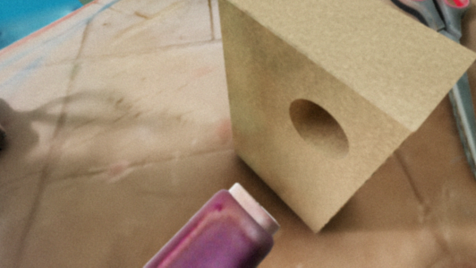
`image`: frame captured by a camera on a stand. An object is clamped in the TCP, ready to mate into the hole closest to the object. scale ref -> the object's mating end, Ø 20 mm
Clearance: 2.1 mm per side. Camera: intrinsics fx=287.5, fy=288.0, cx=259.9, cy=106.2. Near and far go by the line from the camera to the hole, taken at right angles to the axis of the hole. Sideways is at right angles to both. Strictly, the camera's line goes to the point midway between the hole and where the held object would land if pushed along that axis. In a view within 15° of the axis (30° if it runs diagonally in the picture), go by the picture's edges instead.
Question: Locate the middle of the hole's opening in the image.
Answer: x=316, y=129

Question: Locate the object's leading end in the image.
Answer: x=258, y=203

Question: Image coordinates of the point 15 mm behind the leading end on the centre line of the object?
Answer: x=217, y=248

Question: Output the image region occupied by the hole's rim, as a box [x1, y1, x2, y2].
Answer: [289, 98, 349, 159]

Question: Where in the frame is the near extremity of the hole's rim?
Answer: x=331, y=114

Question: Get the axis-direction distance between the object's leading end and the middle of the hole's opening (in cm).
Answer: 3.1

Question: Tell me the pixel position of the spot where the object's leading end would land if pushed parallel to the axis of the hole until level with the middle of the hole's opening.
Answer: x=330, y=133

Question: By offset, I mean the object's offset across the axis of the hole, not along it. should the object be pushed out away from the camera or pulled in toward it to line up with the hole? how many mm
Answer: pushed out away from the camera, 4 mm

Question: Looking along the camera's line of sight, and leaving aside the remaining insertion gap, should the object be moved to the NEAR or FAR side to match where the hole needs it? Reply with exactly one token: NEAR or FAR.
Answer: FAR

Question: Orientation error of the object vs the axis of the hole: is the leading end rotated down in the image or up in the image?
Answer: Up

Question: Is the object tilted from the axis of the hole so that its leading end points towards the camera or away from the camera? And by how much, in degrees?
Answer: 12 degrees towards

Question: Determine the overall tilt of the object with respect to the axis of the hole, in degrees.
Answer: 12
